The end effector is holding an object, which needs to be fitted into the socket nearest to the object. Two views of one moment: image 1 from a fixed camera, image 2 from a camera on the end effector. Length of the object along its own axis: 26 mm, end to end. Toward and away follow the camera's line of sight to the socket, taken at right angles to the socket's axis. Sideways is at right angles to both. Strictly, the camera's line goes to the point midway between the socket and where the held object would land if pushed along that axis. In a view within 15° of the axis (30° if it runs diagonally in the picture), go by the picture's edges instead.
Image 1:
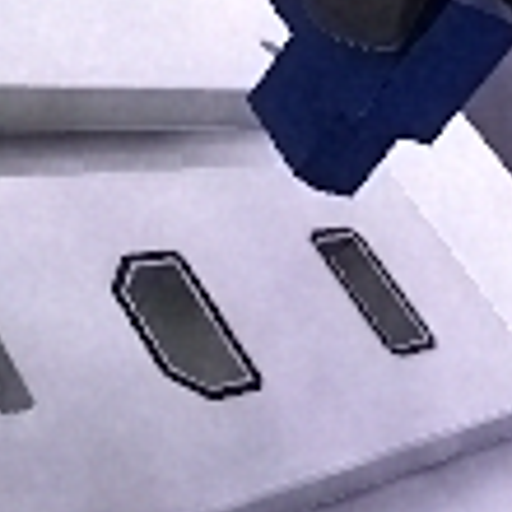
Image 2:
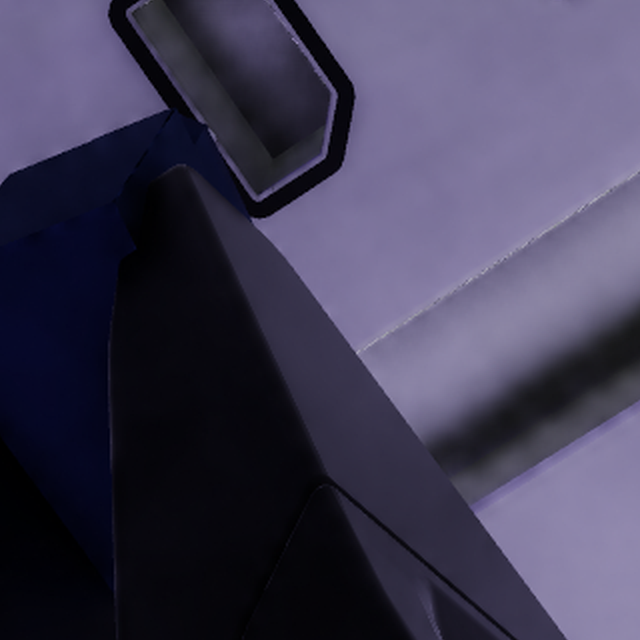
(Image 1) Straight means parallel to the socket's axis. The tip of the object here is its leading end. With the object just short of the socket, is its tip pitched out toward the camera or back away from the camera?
Out toward the camera

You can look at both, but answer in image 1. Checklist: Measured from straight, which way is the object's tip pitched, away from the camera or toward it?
The tip is pitched 6° toward the camera.

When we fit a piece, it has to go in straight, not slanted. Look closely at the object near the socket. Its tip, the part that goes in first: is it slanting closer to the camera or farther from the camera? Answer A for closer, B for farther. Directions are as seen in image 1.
A

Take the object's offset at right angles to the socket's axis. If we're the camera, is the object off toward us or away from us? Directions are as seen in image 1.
away from us

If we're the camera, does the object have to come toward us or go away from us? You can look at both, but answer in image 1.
toward us
